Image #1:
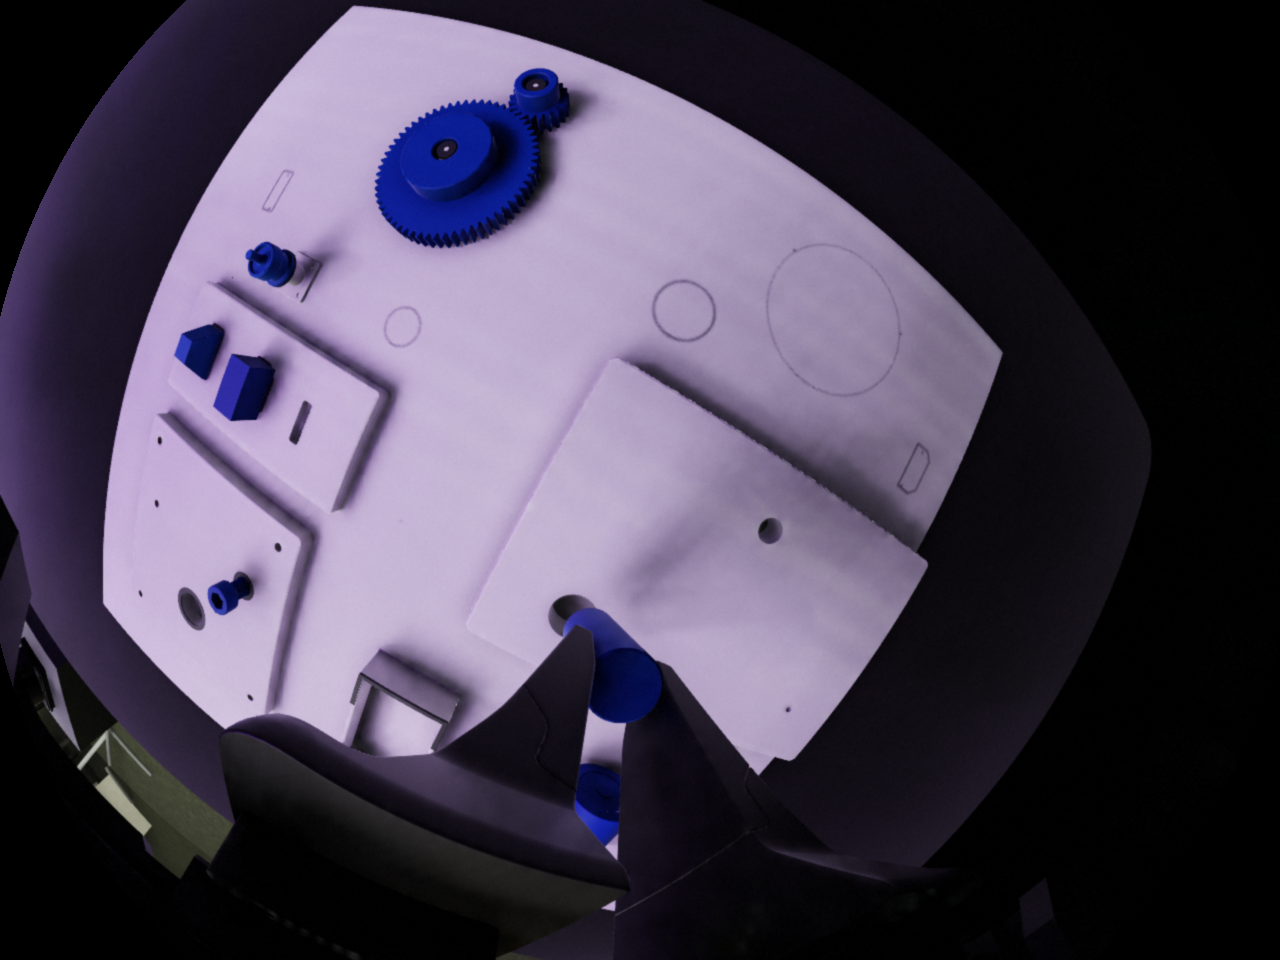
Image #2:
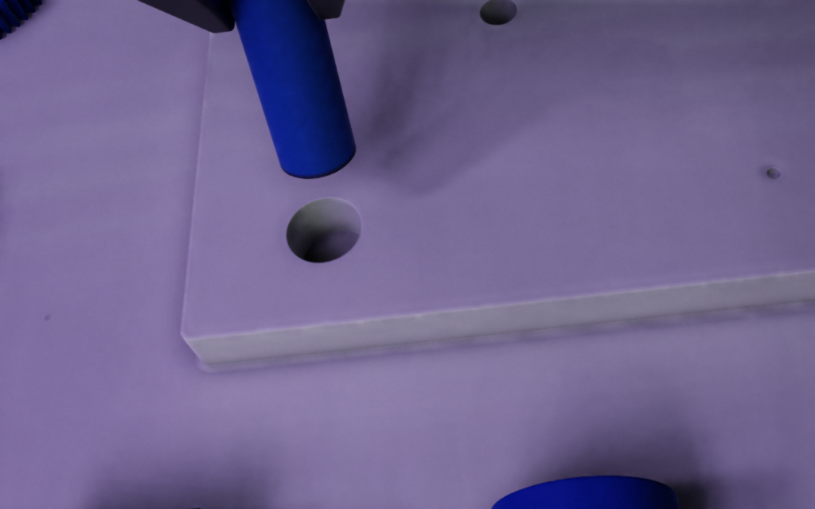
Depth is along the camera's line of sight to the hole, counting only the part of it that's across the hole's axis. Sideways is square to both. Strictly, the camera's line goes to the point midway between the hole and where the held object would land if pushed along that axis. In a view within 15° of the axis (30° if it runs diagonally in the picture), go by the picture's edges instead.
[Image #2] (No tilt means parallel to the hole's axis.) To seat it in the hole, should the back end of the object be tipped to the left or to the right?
left

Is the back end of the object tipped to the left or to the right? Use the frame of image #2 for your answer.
right

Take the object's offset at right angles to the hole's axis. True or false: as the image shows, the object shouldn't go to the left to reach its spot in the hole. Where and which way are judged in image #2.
False

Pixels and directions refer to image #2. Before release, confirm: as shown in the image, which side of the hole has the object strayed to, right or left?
Right

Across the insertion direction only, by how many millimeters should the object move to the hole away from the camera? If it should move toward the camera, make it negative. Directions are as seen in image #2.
-4.3 mm

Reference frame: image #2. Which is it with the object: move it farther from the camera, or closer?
Move it closer to the camera, 4.3 mm.

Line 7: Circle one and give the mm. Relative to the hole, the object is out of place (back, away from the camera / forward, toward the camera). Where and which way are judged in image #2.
Back, away from the camera, 4.3 mm

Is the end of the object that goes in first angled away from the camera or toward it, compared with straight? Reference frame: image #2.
toward

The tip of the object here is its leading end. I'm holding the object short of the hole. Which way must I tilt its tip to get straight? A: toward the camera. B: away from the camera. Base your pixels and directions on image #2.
B
